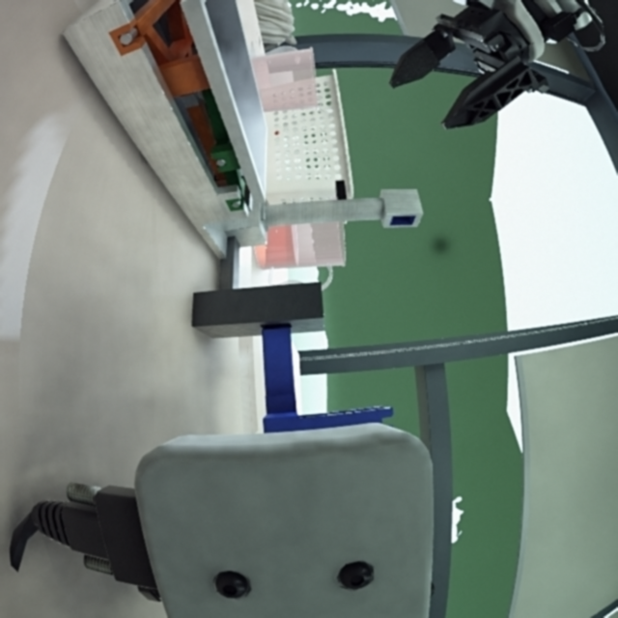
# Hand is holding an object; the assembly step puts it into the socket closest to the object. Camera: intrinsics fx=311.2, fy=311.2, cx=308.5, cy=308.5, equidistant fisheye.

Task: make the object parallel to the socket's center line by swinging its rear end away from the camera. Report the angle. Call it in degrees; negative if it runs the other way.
-1
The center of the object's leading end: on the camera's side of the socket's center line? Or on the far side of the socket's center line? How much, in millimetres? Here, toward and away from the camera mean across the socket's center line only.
Unclear from this view: somewhere between 7.0 mm to the camera's side and 4.0 mm to the far side. A closer look or another angle would help.
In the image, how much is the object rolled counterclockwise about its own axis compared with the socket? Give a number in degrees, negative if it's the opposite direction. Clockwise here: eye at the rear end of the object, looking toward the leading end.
-7
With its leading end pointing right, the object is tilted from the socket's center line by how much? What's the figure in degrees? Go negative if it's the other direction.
-1
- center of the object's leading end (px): (276, 329)
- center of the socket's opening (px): (276, 326)
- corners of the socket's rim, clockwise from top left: (259, 324), (290, 322), (292, 327), (263, 329)
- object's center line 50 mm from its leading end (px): (281, 409)
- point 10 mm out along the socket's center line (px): (276, 341)
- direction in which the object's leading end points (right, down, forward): [-0.08, -0.96, 0.26]
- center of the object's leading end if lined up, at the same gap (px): (276, 329)
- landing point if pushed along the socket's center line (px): (276, 326)
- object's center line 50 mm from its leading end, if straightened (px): (279, 409)
